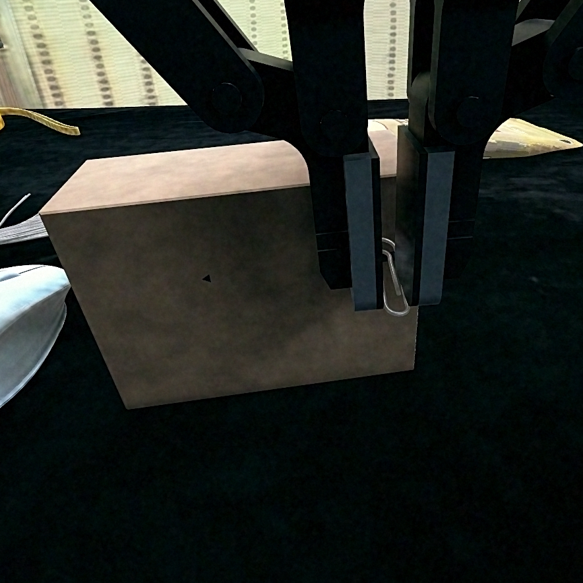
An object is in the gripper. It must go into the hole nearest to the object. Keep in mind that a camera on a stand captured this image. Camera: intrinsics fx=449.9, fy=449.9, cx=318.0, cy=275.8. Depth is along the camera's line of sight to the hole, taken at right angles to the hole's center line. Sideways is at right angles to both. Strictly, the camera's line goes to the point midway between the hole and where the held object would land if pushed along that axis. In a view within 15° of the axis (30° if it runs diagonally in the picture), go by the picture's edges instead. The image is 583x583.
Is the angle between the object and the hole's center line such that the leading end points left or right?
right
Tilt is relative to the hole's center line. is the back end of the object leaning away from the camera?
yes
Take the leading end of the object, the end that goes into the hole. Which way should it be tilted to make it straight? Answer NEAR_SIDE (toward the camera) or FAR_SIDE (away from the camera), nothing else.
FAR_SIDE
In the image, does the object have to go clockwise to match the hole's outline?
No.
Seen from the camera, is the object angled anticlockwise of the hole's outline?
No
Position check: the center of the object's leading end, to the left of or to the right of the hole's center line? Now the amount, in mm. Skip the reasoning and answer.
right, 3.3 mm
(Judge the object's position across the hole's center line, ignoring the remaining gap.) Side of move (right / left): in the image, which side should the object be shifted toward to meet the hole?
Left
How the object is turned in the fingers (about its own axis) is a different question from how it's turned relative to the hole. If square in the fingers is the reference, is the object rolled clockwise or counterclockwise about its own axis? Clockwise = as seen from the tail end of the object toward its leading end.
clockwise
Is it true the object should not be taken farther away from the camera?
No
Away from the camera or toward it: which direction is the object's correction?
Away from the camera.
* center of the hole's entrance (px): (377, 258)
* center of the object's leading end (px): (380, 238)
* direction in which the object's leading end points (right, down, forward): [-0.02, -0.69, 0.72]
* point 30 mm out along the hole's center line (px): (407, 321)
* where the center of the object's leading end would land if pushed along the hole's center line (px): (379, 235)
